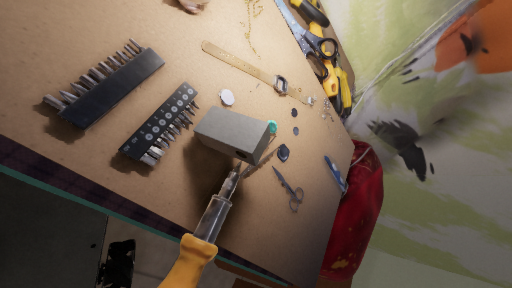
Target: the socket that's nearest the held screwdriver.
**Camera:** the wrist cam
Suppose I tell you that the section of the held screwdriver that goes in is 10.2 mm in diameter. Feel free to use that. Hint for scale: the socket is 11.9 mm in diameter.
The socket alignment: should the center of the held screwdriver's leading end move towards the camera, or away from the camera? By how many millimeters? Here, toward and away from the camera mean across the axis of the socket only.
Unclear from this view: somewhere between 17.0 mm towards and 5.0 mm towards. A closer look or another angle would help.
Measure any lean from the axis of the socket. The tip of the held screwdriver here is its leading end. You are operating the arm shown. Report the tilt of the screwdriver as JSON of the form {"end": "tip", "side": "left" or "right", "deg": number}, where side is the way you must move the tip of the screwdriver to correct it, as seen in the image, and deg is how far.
{"end": "tip", "side": "right", "deg": 3}
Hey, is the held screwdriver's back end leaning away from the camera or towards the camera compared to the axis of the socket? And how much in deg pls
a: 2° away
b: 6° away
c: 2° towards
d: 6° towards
d
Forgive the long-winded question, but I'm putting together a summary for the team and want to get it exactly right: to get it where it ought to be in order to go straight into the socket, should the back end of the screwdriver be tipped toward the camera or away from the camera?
Away
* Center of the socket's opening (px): [241, 154]
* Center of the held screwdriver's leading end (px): [241, 161]
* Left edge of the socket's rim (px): [235, 151]
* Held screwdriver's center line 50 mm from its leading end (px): [216, 212]
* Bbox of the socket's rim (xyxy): [235, 151, 246, 158]
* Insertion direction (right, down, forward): [0.44, -0.79, 0.41]
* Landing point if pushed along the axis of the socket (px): [243, 158]
